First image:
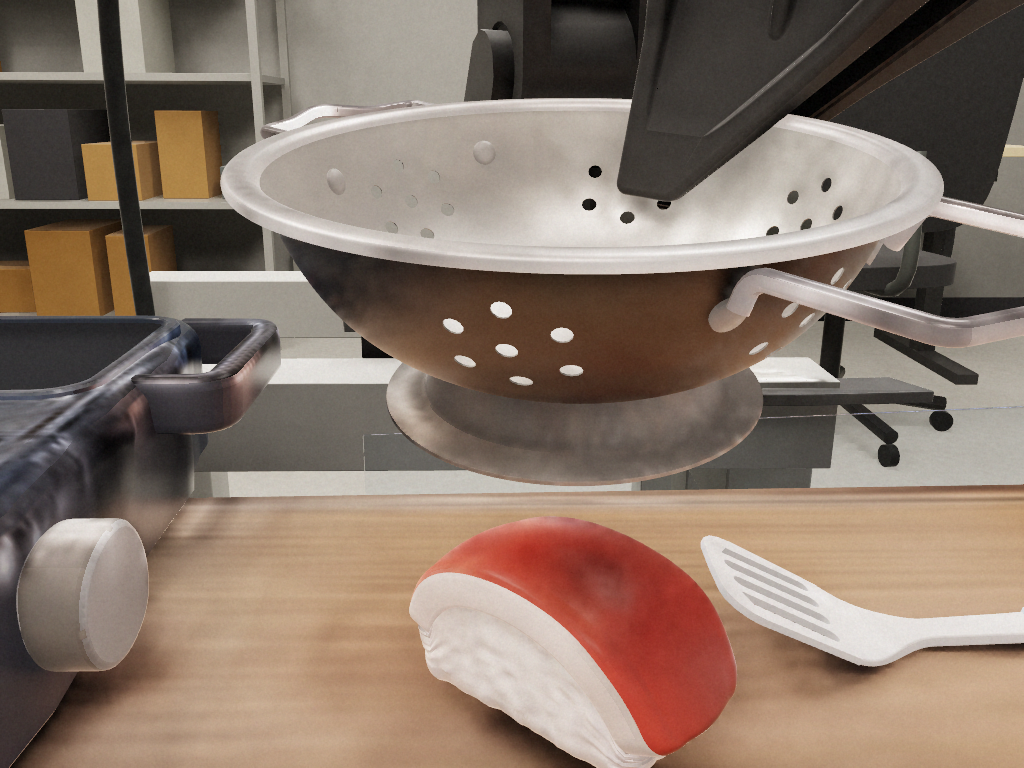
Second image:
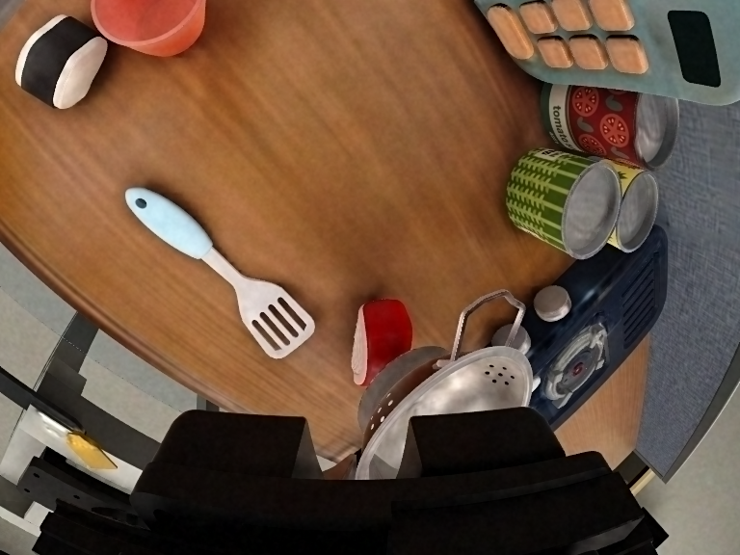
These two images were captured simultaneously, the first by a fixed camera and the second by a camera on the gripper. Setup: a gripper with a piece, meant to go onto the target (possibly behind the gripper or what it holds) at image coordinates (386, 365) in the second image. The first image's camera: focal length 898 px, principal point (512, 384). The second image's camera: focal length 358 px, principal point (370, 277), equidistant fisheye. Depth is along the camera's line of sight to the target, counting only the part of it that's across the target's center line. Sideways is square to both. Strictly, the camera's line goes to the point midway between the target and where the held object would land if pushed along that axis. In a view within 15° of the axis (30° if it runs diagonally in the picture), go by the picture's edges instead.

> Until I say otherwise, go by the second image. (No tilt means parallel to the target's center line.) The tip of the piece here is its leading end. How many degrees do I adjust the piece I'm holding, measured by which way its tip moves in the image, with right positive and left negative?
9.3°

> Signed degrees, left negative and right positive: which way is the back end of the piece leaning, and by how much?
+9.3°

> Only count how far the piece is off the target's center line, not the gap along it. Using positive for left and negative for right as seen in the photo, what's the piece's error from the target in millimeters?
-2.3 mm
